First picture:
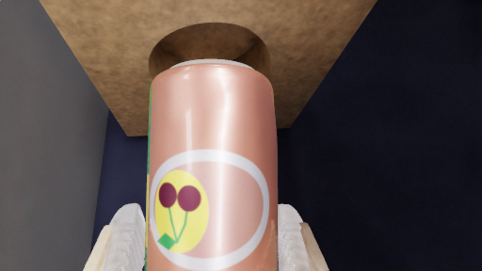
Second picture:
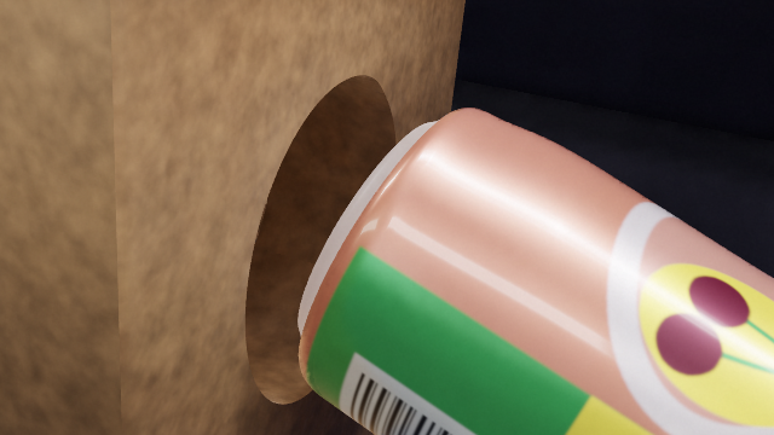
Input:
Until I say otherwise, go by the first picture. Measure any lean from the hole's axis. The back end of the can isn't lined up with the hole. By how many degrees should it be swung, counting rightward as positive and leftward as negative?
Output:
+5°
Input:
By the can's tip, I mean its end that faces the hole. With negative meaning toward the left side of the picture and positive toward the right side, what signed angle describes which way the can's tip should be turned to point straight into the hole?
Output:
-5°
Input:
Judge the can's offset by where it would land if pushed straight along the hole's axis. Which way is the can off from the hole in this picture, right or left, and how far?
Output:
Right, 0.7 mm
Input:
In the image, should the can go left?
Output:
Yes
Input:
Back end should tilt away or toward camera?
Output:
toward
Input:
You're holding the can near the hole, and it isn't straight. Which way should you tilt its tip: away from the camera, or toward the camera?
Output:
away
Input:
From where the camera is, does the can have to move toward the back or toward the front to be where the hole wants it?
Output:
back
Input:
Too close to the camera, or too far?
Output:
Too close.
